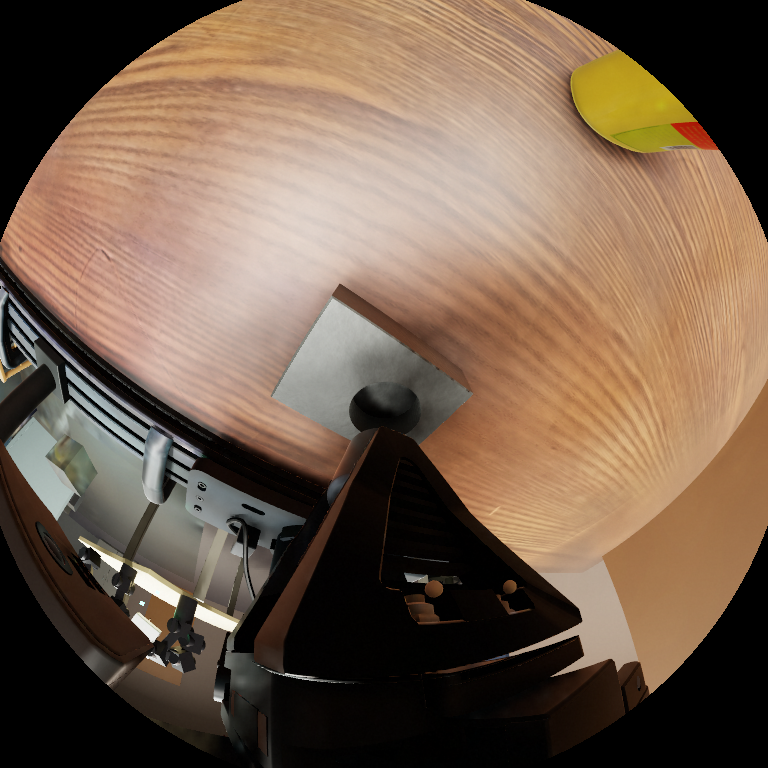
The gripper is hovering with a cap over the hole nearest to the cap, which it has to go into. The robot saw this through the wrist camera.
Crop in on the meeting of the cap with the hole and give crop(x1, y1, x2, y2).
crop(290, 320, 480, 510)
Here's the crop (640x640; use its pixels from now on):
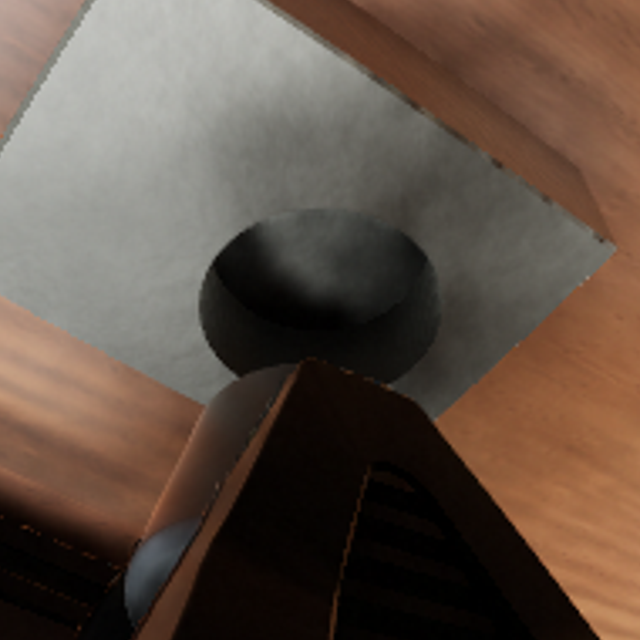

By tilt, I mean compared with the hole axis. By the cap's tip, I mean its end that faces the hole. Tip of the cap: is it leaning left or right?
Right.

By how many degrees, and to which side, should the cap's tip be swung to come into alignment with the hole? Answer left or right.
12 degrees, left

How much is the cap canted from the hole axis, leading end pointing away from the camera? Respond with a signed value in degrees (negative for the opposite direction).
8

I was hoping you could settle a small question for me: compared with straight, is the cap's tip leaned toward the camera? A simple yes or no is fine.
No

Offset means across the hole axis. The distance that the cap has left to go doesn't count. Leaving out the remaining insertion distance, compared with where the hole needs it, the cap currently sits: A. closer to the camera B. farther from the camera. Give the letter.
B

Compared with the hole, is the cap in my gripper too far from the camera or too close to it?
It's too far from the camera.

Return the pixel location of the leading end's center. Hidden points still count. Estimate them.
(320, 475)

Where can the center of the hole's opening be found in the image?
(321, 312)

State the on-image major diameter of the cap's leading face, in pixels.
266 px

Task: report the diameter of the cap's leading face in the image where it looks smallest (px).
199 px

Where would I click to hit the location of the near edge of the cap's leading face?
(322, 365)

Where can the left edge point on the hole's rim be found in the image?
(199, 314)

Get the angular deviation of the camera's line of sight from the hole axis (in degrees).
38 degrees

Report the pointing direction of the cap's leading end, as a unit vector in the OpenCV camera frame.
[0.20, -0.41, 0.89]

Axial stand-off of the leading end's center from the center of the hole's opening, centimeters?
2.3 cm

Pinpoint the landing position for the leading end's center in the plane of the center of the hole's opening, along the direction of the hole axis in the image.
(318, 351)

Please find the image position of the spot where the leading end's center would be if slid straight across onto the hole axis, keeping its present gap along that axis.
(324, 435)
